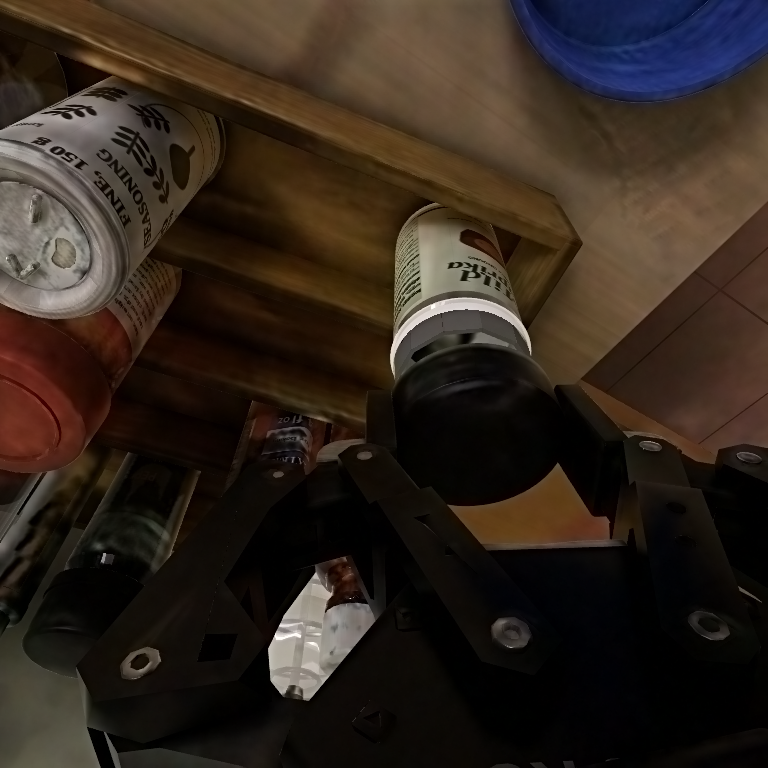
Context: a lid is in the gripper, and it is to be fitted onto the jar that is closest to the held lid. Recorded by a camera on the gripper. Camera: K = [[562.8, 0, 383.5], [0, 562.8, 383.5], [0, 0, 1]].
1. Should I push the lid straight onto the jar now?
No. Swing the lid's tail end 3° left, pivoting on its leading end. Then guide it straight on.
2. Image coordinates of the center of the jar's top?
(464, 387)
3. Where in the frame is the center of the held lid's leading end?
(469, 412)
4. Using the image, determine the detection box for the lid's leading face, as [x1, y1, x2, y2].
[385, 342, 553, 470]
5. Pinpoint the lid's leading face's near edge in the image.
(459, 343)
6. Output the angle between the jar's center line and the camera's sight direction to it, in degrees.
39°
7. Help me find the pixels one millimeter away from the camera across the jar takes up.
2.4
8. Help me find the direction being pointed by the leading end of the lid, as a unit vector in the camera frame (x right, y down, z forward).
[-0.04, -0.61, 0.79]
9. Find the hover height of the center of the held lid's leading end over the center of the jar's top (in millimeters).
12.6 mm
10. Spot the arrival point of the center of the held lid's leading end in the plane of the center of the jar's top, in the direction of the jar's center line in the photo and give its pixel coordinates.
(465, 386)
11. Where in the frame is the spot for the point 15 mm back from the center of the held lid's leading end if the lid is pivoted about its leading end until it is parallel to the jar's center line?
(474, 447)
